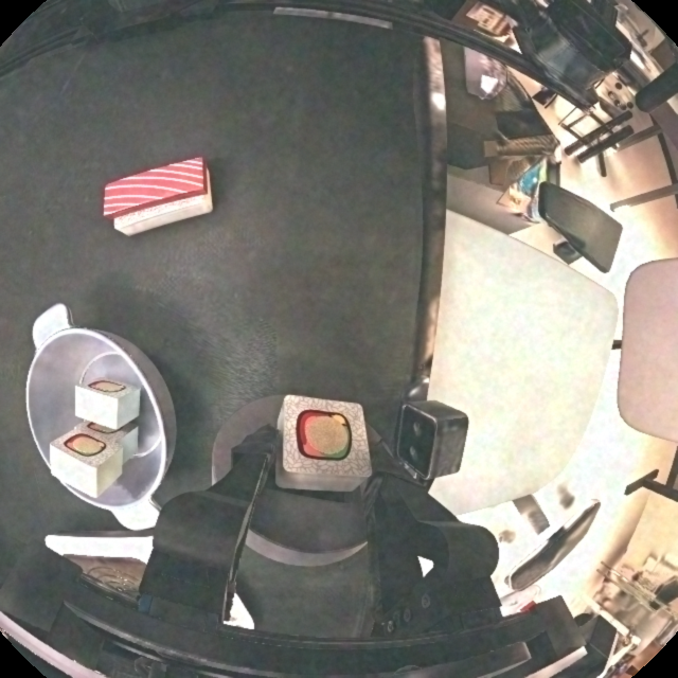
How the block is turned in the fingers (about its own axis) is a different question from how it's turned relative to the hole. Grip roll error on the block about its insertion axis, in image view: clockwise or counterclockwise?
counterclockwise

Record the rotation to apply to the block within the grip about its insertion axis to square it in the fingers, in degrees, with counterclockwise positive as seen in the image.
-9°

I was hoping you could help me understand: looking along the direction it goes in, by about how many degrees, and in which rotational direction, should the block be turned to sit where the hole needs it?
8° clockwise

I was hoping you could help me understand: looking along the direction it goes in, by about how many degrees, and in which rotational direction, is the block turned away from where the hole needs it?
8° counterclockwise

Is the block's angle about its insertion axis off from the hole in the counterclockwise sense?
Yes.

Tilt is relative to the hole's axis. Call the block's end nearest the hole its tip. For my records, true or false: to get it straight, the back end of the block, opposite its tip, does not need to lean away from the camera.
False

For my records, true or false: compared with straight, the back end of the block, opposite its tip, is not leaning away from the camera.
True

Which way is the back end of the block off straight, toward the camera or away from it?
Toward the camera, by 11°.
